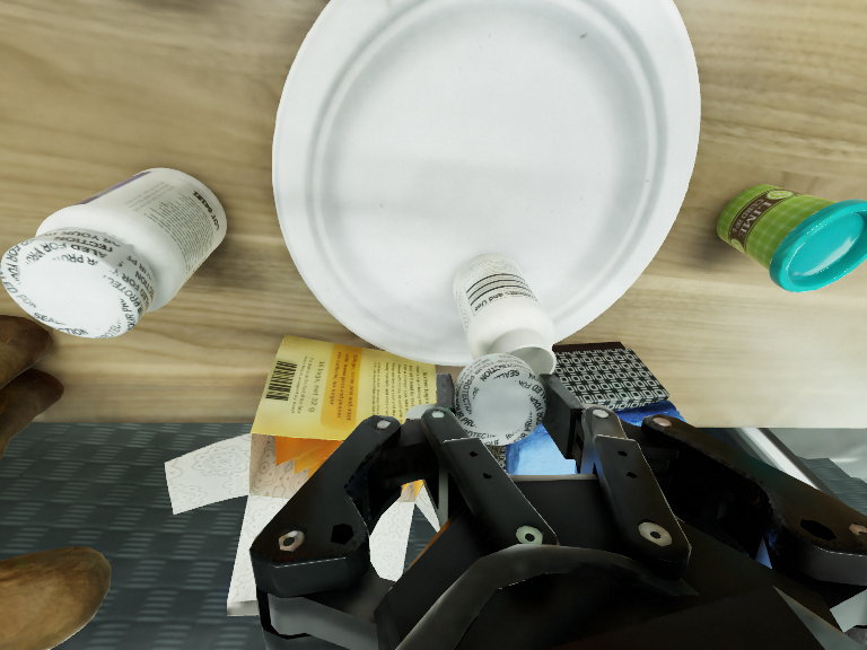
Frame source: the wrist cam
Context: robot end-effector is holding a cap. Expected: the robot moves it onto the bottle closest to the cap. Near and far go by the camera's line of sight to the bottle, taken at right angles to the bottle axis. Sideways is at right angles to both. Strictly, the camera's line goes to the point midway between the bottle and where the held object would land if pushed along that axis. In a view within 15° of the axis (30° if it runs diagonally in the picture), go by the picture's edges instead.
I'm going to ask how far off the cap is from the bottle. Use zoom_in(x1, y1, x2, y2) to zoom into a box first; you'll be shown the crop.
zoom_in(390, 270, 580, 460)
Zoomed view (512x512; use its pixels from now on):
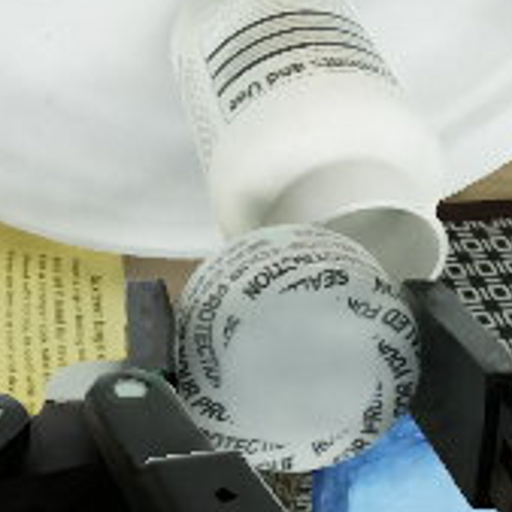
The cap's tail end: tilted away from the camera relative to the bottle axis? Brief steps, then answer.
Leading end at (285, 321)
10 mm back along its center line: (295, 350)
If it were straight, that would be at (299, 365)
The difference has a component of 12.9 px toward the camera
At about 3.77 px/mm, that's 12.9 / 3.77 = 3.4 mm
Its tail end leans asin(3.4 / 10) = 20° that way, so its leading end points away from the camera
Final answer: No
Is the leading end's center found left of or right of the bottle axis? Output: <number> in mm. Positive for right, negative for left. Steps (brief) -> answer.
Leading end at (285, 321), bottle at (362, 267)
Gap along the axis ≈ 6.6 mm
Pushed straight on, it lands at (276, 294)
Its miss has a component of 90.2 px left
Scale that way ≈ 5.56 px/mm
Offset = 90.2 / 5.56 = 16.2 mm
Final answer: -16.2
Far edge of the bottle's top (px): (380, 320)
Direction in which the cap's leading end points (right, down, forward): [0.00, -0.32, 0.95]
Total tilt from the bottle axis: 20 degrees
